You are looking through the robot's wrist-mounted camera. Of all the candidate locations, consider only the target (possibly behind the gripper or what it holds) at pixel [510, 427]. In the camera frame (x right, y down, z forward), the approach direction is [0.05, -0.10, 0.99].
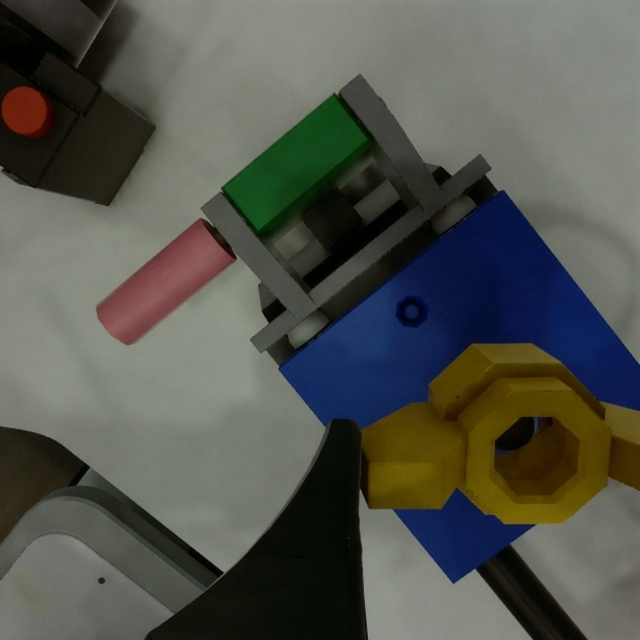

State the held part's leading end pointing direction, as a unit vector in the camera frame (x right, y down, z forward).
[0.01, -0.19, 0.98]
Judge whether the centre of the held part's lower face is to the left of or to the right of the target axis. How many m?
0.004 m left
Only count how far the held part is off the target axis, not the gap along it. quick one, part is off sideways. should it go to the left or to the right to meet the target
to the right
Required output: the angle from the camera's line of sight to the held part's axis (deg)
26
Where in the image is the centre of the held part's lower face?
(497, 411)
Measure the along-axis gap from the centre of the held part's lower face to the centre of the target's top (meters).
0.004
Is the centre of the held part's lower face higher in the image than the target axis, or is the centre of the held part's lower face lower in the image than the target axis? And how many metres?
0.005 m higher
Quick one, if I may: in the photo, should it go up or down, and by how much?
Down, 5 mm
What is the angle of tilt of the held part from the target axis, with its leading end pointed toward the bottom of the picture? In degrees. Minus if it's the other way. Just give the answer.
-5
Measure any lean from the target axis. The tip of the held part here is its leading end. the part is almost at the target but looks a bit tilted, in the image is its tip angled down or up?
its tip is angled up.
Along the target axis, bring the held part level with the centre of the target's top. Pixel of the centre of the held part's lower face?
(493, 407)
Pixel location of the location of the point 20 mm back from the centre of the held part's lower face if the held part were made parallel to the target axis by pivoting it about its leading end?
(522, 436)
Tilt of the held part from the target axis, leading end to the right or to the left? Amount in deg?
2° left
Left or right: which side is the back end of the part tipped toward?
Right
